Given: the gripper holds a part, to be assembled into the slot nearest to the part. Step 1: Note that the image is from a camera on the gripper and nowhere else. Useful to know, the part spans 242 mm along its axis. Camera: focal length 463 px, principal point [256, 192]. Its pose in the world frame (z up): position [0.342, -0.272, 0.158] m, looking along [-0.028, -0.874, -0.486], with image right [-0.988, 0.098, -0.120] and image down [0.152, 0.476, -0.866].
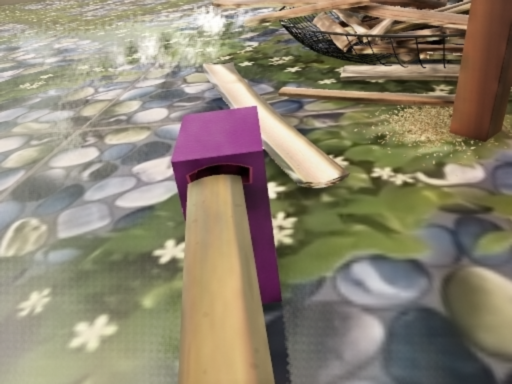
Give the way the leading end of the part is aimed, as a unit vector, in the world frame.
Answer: [0.00, -1.00, 0.02]
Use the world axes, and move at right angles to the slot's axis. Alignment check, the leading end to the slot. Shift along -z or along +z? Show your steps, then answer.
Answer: Move right ≈ 1.8 mm, along [-0.97, 0.05, -0.22]
Move to the far side ≈ -2.4 mm, along [0.22, -0.01, -0.98]
z: 1.8 × -0.22 + -2.4 × -0.98 = 2.0 mm
=> +z
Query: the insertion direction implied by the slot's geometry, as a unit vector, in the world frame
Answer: [-0.06, -1.00, 0.00]
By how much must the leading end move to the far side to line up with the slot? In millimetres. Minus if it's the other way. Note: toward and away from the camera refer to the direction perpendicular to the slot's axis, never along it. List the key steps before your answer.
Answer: Leading end at [214, 182], slot at [219, 175]
Gap along the axis ≈ 2.0 mm
Pushed straight in, it lands at [215, 180]
Its miss has a component of 5.2 px to the far side
Scale that way ≈ 2.15 px/mm
Offset = 5.2 / 2.15 = 2.4 mm
=> -2.4
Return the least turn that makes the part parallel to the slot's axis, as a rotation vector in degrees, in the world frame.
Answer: [1, 0, -3]
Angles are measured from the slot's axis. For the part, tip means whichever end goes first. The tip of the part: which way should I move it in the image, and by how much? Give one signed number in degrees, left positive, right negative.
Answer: -3°
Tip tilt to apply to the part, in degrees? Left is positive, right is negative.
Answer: -3°
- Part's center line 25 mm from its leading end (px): [216, 215]
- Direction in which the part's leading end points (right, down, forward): [-0.10, -0.49, 0.86]
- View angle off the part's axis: 28°
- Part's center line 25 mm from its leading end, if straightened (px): [212, 214]
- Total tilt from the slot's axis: 3°
